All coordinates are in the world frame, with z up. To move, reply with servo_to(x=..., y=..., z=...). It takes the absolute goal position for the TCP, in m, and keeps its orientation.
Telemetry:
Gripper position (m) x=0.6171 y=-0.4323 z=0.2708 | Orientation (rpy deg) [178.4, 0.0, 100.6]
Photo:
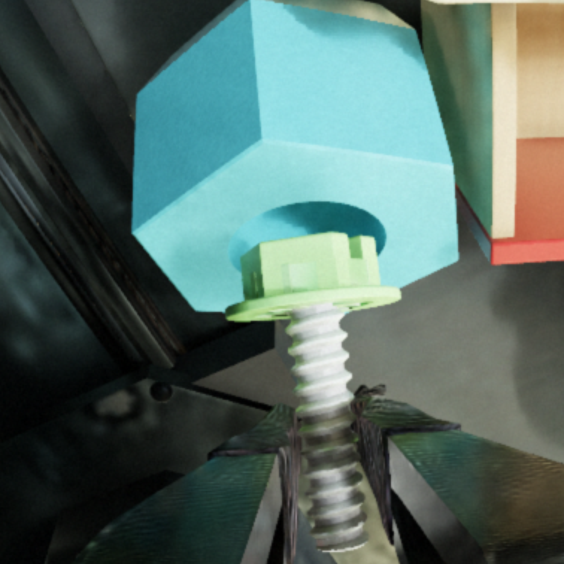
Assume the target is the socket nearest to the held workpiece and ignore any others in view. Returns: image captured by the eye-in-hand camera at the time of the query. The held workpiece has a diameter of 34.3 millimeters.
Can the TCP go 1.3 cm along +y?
servo_to(x=0.6171, y=-0.4193, z=0.2708)
